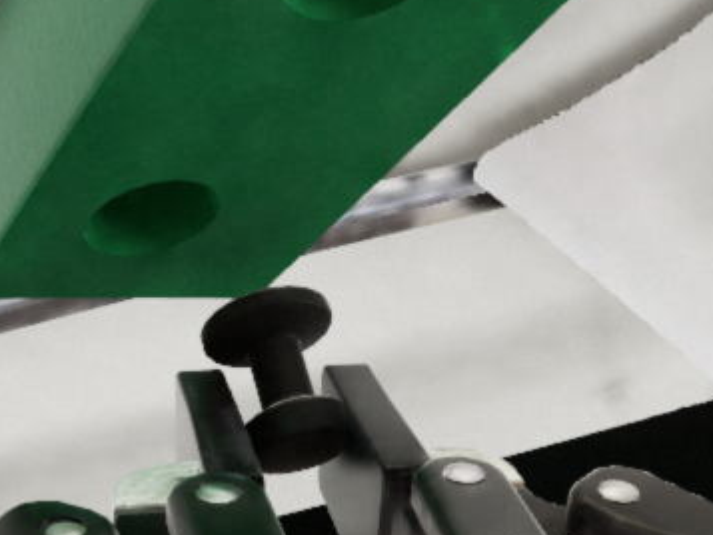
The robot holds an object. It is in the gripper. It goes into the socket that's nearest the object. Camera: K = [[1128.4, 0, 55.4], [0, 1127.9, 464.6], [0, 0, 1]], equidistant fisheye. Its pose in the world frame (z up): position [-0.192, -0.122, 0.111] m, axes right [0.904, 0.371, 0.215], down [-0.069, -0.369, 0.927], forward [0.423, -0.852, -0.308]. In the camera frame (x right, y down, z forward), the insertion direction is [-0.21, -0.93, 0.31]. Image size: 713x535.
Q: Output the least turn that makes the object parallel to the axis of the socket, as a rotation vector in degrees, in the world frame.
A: [3, 3, 0]
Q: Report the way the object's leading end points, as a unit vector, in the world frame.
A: [0.06, -0.05, -1.00]
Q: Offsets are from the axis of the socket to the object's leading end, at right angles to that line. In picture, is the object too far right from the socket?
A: Yes
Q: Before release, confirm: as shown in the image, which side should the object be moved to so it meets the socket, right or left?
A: Left
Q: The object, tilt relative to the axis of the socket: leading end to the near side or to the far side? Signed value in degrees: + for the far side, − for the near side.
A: 4
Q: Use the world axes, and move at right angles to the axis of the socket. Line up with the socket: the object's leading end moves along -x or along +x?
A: -x
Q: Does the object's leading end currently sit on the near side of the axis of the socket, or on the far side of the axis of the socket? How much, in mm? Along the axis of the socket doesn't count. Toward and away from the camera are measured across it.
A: far side, 9.9 mm
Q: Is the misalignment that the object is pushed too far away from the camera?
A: Yes
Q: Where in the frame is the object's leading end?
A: (263, 318)
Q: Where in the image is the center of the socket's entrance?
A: (152, 219)
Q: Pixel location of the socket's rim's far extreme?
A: (164, 249)
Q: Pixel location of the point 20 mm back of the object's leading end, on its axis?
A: (299, 440)
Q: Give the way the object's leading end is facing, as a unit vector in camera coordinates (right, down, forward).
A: [-0.18, -0.91, 0.37]
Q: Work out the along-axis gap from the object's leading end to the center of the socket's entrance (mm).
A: 16.1 mm
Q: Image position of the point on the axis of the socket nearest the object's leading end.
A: (181, 315)
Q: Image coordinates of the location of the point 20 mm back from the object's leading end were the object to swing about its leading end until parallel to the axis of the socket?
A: (302, 442)
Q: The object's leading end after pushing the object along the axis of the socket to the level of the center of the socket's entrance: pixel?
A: (234, 227)
